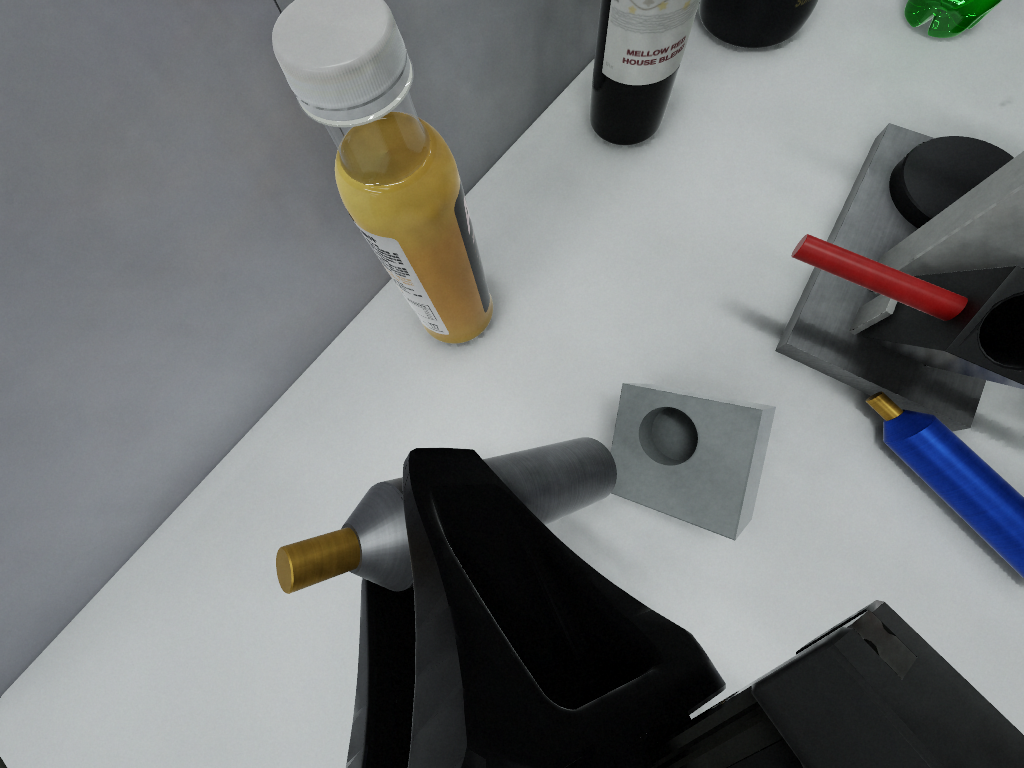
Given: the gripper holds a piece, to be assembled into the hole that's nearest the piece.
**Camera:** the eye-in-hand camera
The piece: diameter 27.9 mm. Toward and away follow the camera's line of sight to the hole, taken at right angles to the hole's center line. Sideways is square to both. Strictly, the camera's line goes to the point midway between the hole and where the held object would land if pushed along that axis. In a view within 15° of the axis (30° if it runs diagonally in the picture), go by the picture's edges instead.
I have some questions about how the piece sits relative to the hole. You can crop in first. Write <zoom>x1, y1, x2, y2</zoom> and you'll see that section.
<zoom>440, 300, 730, 590</zoom>
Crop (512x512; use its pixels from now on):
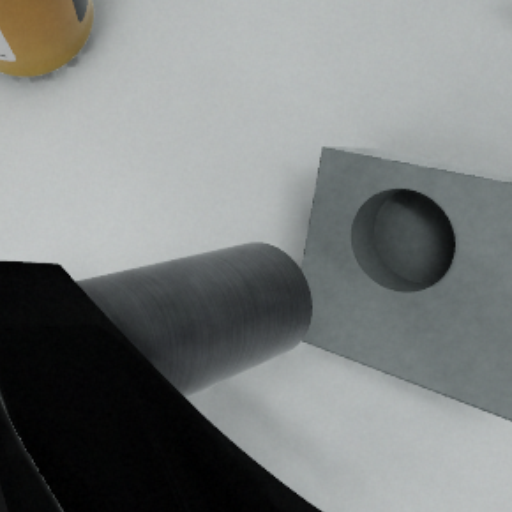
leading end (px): (264, 297)
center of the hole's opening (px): (400, 240)
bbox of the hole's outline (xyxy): [351, 188, 455, 292]
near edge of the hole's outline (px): (451, 225)
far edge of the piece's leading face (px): (221, 309)
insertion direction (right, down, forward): [0.64, 0.01, 0.77]
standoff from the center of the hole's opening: 43.4 mm
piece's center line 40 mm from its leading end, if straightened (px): (168, 326)
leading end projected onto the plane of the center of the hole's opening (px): (337, 275)
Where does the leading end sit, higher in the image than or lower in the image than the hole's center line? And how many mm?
lower, 4.6 mm
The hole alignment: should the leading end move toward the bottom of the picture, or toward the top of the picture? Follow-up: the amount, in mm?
up, 4.6 mm
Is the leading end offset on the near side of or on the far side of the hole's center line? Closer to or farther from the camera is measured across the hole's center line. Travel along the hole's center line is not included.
far side
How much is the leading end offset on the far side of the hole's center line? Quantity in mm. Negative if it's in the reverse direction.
+21.6
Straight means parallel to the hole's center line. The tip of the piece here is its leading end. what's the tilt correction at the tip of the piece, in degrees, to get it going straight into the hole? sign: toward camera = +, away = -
-3°
